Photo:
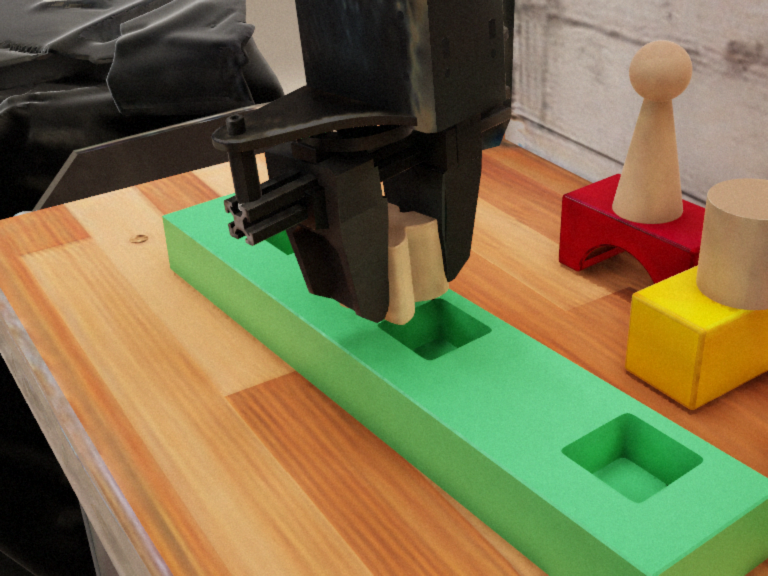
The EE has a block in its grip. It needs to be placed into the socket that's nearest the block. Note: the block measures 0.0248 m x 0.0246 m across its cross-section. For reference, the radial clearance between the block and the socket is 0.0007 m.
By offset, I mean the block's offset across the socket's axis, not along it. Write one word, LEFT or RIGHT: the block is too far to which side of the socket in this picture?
LEFT

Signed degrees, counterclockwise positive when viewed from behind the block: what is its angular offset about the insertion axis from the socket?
+14

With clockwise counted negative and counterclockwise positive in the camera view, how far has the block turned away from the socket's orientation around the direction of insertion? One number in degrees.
+14°

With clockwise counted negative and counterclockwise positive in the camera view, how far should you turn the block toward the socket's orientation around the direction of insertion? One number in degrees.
-14°

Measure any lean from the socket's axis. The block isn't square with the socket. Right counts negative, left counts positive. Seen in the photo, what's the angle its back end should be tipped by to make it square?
-4°

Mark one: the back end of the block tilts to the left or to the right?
left

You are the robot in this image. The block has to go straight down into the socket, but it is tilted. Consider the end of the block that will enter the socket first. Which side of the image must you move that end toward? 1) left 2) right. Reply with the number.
1
